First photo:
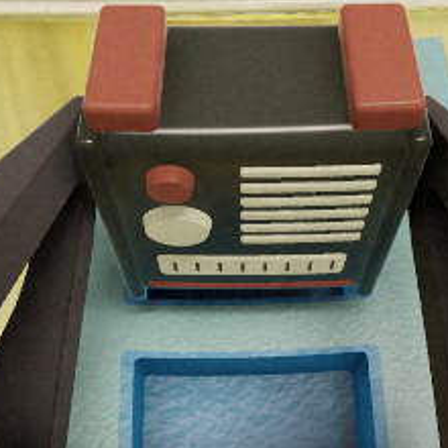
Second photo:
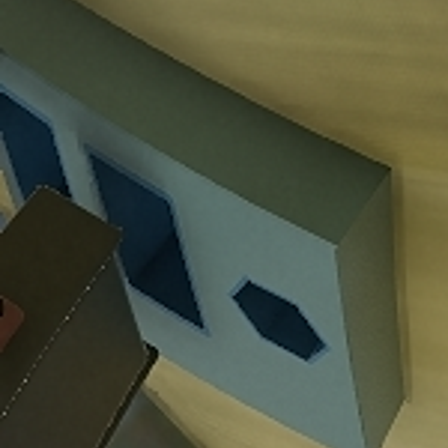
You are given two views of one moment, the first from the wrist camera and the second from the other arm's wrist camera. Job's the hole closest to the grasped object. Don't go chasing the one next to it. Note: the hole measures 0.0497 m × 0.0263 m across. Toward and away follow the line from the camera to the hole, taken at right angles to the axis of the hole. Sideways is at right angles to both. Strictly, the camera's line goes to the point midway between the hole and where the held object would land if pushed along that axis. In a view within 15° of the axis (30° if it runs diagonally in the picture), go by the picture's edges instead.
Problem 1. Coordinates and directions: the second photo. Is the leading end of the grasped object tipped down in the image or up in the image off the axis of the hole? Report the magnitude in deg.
up, 3 degrees
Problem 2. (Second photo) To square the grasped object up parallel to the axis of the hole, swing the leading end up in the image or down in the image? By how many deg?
down, 3 degrees
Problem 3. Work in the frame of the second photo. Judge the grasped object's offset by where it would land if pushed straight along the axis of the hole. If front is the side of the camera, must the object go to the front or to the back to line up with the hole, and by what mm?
To the front, 3.1 mm.
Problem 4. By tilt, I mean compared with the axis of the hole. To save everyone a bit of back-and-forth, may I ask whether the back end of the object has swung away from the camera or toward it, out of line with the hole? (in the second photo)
Toward
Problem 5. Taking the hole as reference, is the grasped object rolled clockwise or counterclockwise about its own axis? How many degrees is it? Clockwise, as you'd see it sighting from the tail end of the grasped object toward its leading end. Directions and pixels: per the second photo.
clockwise, 1 degree
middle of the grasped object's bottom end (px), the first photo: (250, 248)
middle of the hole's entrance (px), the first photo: (247, 245)
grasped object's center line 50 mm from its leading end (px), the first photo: (253, 111)
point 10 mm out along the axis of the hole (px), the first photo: (248, 228)
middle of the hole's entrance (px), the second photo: (147, 247)
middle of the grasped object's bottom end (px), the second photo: (104, 270)
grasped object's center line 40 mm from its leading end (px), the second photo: (20, 395)
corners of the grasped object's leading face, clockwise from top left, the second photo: (45, 178), (125, 225), (162, 350), (87, 308)
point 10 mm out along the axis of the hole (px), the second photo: (125, 275)
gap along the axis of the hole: 12.1 mm
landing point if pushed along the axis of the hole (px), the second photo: (131, 237)
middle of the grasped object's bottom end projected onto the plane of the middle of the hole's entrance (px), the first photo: (248, 266)
